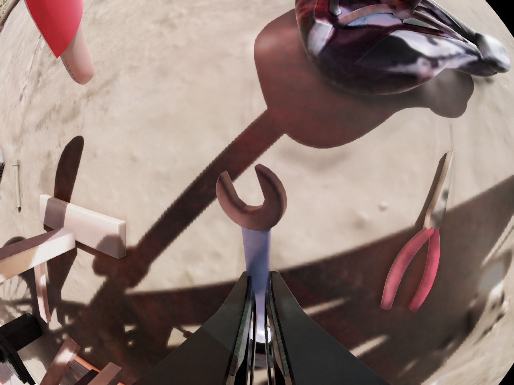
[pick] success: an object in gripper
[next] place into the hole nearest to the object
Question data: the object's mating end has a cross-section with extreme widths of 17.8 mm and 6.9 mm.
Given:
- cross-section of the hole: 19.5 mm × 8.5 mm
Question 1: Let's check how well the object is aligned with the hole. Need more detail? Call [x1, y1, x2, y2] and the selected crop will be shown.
[200, 270, 300, 370]
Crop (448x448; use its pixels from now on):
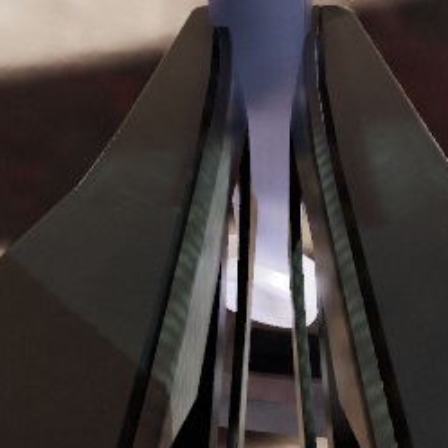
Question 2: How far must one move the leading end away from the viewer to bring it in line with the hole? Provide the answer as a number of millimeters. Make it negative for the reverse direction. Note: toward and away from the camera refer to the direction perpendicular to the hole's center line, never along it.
0.7
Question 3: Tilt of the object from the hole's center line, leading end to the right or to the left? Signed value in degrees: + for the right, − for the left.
0.6
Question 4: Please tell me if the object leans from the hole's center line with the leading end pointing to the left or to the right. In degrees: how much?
0.6° right
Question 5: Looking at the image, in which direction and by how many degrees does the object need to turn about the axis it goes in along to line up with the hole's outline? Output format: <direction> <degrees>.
counterclockwise 13.1
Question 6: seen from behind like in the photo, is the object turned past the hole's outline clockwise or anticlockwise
clockwise
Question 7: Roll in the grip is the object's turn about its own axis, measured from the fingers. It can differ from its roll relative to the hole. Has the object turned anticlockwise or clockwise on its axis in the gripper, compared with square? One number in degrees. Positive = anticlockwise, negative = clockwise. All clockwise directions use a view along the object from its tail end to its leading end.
-21.3
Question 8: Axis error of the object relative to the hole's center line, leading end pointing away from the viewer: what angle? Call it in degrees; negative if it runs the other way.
0.7
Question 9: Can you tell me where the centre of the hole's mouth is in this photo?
(293, 353)
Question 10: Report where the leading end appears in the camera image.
(265, 303)
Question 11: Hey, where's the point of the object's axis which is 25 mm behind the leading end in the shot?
(261, 240)
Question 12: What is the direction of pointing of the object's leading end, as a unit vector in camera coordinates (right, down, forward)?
[0.03, 0.83, 0.55]
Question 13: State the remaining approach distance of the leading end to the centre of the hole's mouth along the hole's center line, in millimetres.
28.6 mm
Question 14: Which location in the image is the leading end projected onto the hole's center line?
(295, 299)
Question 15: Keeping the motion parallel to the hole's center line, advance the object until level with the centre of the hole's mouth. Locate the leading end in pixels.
(267, 357)
